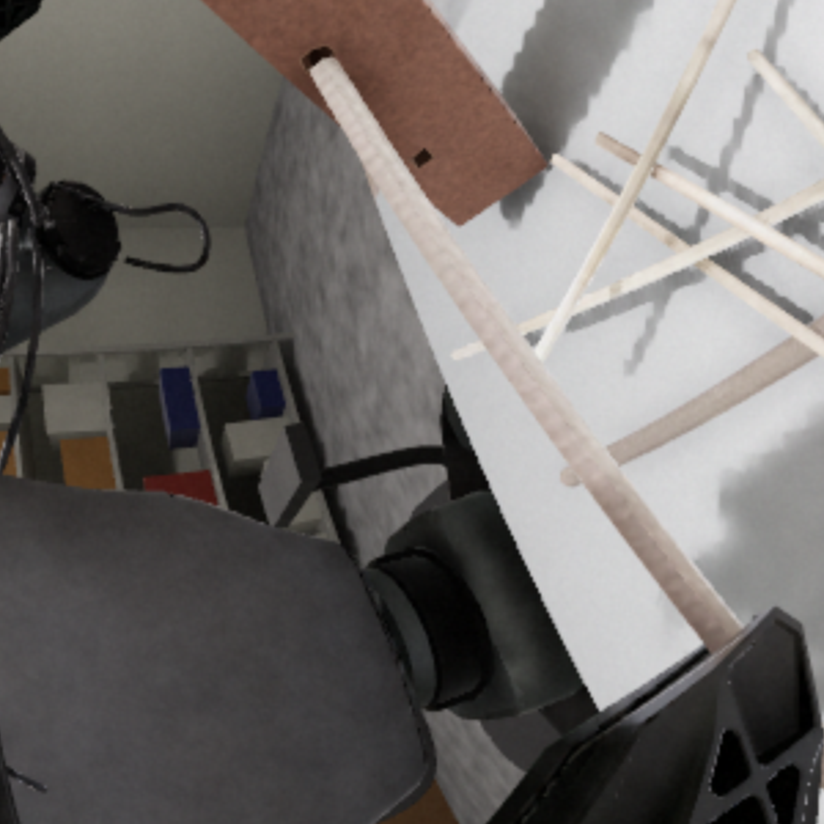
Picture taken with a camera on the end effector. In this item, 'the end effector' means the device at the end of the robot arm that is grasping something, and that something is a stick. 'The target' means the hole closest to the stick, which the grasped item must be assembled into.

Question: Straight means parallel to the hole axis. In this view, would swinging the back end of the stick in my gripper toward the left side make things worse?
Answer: No
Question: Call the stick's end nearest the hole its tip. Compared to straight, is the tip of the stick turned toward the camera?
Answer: Yes
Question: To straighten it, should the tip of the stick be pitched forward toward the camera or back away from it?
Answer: The tip should be pitched back away from the camera.
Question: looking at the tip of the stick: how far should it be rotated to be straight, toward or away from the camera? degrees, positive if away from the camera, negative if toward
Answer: +5°
